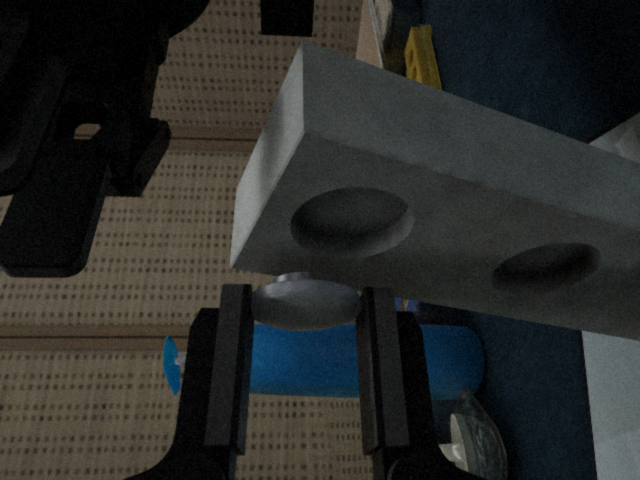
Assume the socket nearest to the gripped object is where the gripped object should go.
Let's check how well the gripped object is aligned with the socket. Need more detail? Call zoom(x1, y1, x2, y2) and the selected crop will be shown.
zoom(130, 90, 520, 480)
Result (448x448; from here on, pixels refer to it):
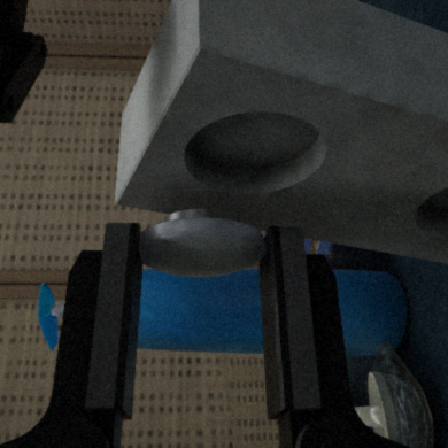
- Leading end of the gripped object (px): (200, 224)
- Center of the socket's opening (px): (254, 157)
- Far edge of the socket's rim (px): (253, 193)
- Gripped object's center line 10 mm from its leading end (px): (200, 265)
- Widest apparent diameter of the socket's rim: 142 px
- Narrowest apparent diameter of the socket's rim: 81 px
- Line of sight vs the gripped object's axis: 68°
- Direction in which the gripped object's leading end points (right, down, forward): [-0.02, -0.89, 0.46]
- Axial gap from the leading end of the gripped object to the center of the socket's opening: 7 mm
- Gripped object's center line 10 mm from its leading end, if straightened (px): (201, 264)
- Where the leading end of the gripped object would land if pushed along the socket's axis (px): (200, 200)
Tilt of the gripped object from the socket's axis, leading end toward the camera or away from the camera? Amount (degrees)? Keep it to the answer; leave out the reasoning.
6° toward
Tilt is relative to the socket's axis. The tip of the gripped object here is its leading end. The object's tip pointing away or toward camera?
toward
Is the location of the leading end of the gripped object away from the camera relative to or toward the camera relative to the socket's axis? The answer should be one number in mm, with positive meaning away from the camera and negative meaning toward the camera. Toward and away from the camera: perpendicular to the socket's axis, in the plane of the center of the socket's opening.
+17
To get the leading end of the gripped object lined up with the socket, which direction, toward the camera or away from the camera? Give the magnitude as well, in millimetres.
17 mm toward
